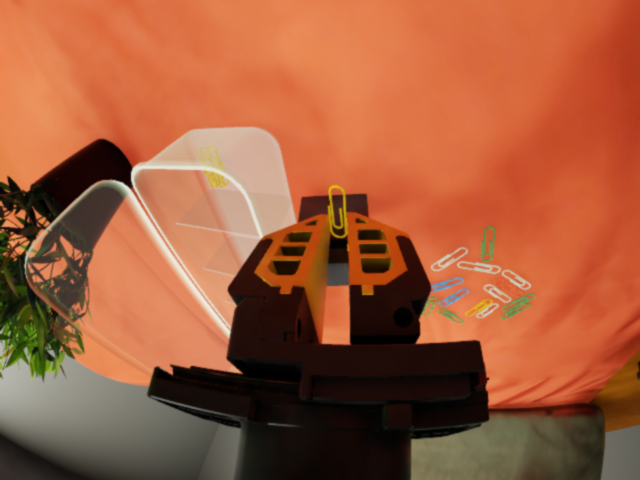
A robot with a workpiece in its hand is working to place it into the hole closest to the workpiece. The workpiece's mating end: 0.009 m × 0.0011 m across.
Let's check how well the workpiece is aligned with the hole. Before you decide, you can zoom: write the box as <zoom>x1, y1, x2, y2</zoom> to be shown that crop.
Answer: <zoom>300, 170, 400, 270</zoom>
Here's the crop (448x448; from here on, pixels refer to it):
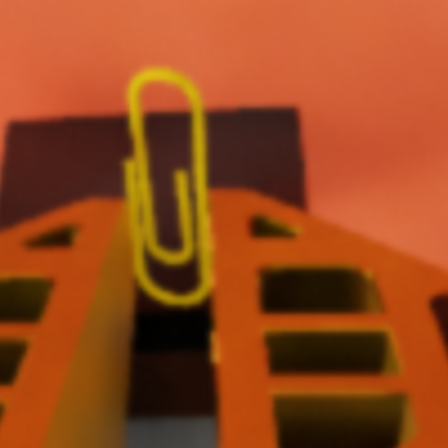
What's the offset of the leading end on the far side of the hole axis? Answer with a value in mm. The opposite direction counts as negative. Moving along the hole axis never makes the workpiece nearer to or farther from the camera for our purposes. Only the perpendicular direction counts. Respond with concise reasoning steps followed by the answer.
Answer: Leading end at (175, 303), hole at (177, 331)
Gap along the axis ≈ 4.0 mm
Pushed straight in, it lands at (177, 326)
Its miss has a component of 4.9 px away from the camera
Scale that way ≈ 6.27 px/mm
Offset = 4.9 / 6.27 = 0.8 mm
Answer: 0.8
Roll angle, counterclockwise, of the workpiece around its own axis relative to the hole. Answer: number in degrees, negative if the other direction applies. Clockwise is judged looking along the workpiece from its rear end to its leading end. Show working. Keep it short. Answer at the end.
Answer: Across its leading end, its midline runs from (148, 298) to (202, 307)
Matched to the hole, that would run from (147, 304) to (203, 302)
So it's rolled about 15° clockwise
Answer: -15
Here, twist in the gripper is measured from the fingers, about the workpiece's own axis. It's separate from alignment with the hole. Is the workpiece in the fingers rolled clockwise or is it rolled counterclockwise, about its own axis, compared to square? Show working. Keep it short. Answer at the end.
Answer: Across its leading end, its midline runs from (148, 298) to (202, 307)
Square in the fingers, that would run from (147, 303) to (203, 302)
So it's rolled about 13° clockwise
Answer: Clockwise
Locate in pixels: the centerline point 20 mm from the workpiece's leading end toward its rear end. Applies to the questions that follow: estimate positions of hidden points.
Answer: (163, 178)
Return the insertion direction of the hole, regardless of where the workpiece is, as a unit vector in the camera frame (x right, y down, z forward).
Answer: [0.12, 0.67, 0.73]
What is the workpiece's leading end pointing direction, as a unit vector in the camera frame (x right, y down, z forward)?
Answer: [0.11, 0.66, 0.75]
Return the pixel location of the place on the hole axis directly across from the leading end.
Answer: (174, 308)
